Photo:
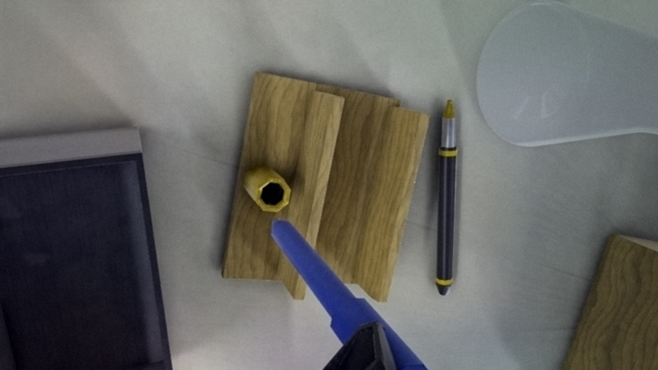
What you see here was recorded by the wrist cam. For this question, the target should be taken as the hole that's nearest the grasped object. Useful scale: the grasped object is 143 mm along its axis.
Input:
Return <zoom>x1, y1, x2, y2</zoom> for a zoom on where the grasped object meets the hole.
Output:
<zoom>230, 180, 330, 280</zoom>
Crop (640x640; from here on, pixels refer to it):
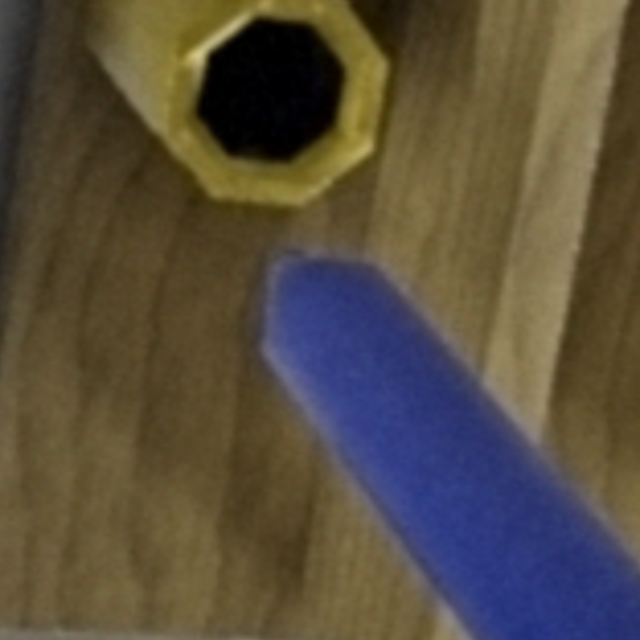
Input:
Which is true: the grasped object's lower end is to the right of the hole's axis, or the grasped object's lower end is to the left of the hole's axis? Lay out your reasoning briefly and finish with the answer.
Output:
Leading end at [285, 264], hole at [275, 95]
Gap along the axis ≈ 9.2 mm
Pushed straight in, it lands at [254, 226]
Its miss has a component of 25.6 px left
Scale that way ≈ 12.84 px/mm
Offset = 25.6 / 12.84 = 2.0 mm
Answer: left
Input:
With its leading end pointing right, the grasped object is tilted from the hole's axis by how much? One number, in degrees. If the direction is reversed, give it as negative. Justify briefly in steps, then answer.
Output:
Leading end at [285, 264]
50 mm back along its center line: [483, 513]
If it were straight, that would be at [496, 518]
The difference has a component of 13.0 px left
At about 15.76 px/mm, that's 13.0 / 15.76 = 0.8 mm
Its rear end leans asin(0.8 / 50) = 1° that way, so its leading end points right
Answer: 1
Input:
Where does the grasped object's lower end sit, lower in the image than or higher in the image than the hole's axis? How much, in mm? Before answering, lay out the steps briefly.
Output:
Leading end at [285, 264], hole at [275, 95]
Gap along the axis ≈ 9.2 mm
Pushed straight in, it lands at [254, 226]
Its miss has a component of 129.2 px toward the bottom of the picture
Scale that way ≈ 12.52 px/mm
Offset = 129.2 / 12.52 = 10.3 mm
Answer: lower, 10.3 mm
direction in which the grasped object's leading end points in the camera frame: [-0.33, -0.24, 0.91]
